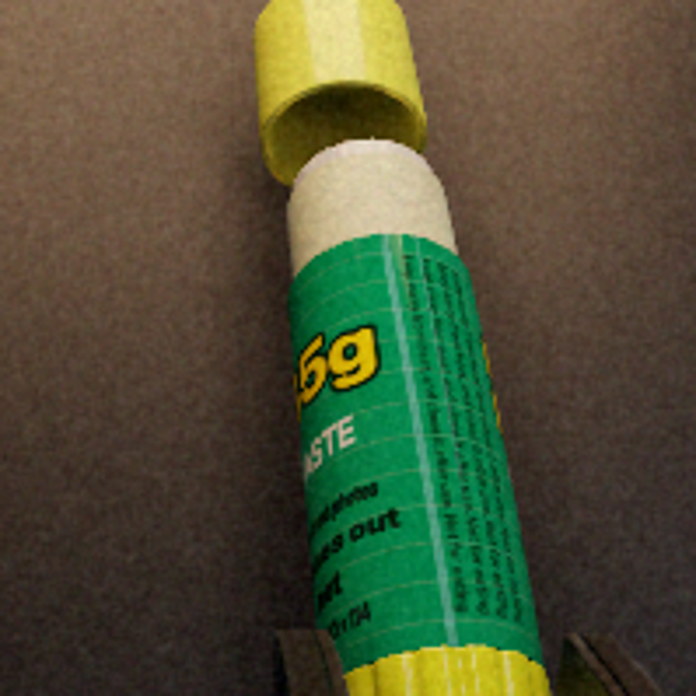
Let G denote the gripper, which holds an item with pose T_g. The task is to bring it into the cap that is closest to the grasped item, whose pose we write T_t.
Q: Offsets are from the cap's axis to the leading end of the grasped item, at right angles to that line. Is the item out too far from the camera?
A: No

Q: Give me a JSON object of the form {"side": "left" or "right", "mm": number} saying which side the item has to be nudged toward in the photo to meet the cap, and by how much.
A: {"side": "left", "mm": 2}

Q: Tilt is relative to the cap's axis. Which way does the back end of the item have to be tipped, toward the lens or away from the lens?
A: Away from the lens

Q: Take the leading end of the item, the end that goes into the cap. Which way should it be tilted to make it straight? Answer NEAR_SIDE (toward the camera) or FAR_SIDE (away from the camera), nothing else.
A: NEAR_SIDE

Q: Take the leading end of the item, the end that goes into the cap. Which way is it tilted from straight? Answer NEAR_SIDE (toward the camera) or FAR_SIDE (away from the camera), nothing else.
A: FAR_SIDE
